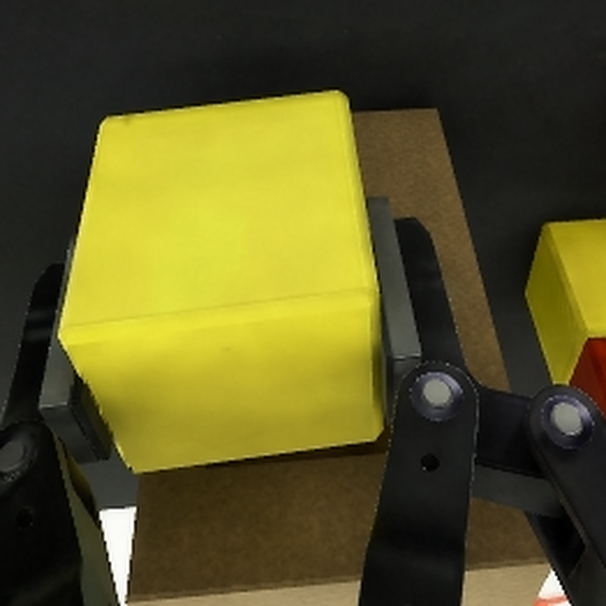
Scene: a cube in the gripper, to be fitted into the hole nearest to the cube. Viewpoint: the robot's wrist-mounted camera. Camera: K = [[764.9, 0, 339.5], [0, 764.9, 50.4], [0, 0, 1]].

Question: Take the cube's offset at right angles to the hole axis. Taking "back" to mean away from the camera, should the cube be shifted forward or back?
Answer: back

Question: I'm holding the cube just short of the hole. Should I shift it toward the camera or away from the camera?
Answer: I should shift it away from the camera.

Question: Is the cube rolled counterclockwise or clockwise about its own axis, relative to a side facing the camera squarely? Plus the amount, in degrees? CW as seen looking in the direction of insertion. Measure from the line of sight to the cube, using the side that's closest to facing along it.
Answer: 12° clockwise

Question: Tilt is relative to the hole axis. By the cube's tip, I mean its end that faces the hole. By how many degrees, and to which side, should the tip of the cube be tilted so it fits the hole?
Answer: 4° to the left

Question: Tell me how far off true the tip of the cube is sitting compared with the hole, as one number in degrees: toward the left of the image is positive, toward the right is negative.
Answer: -4°
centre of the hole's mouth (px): [305, 348]
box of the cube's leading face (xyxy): [128, 236, 382, 476]
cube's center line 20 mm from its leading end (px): [241, 288]
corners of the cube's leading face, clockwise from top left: [151, 260], [353, 236], [382, 442], [128, 476]
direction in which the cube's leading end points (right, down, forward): [0.06, 0.77, 0.63]
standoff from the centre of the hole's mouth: 23.2 mm
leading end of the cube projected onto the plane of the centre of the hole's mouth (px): [260, 394]
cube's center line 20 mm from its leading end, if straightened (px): [248, 288]
